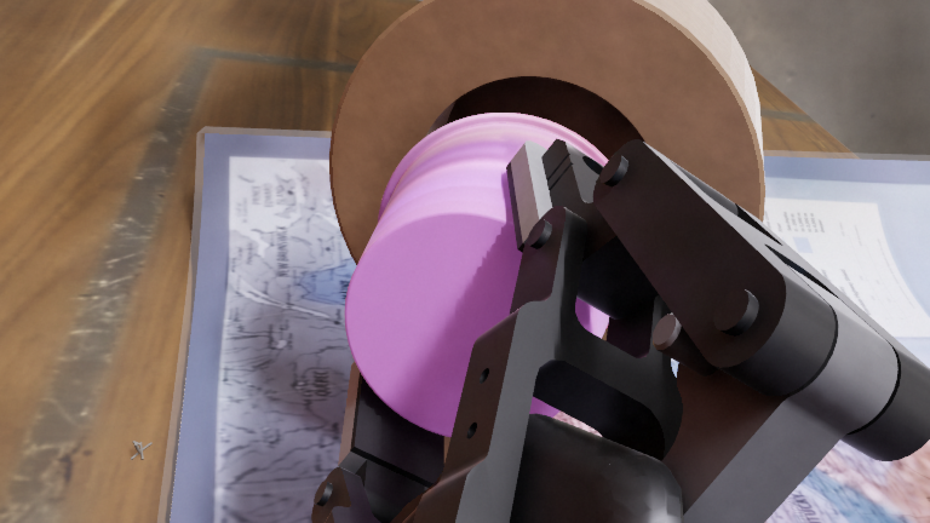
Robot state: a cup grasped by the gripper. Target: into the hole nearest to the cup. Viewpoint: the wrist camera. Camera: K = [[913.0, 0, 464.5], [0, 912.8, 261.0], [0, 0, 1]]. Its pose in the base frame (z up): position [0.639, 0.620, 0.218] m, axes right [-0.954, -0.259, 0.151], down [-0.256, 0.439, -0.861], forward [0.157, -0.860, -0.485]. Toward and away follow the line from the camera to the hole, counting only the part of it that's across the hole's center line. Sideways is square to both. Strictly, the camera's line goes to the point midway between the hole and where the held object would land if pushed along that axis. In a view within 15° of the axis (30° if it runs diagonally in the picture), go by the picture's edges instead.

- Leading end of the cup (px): (507,241)
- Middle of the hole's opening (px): (533,200)
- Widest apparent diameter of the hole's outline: 252 px
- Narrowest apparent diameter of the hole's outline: 228 px
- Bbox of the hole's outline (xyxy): [413, 76, 661, 309]
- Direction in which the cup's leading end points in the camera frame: [0.20, -0.36, 0.91]
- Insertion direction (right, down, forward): [0.26, -0.44, 0.86]
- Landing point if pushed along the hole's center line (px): (523,211)
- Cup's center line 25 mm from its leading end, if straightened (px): (483,287)
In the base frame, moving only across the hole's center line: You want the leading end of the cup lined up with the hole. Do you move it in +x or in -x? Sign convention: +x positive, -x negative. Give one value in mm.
-2
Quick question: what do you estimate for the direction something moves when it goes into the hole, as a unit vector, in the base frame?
[0.00, -1.00, 0.00]
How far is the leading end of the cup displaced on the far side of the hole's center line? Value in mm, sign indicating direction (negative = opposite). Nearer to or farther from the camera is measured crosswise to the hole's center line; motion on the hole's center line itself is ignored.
5
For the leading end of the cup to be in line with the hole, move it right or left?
Right
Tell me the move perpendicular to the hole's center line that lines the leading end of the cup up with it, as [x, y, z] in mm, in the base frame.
[-2.3, 0.0, 4.1]
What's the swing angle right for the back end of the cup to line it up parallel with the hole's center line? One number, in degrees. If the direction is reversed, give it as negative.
-1
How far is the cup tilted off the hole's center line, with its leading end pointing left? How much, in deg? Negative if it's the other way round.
1
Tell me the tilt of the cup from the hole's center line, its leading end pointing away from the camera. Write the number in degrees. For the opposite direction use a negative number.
6
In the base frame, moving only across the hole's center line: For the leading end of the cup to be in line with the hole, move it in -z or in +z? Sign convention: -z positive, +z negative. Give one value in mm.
-4
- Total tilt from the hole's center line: 6°
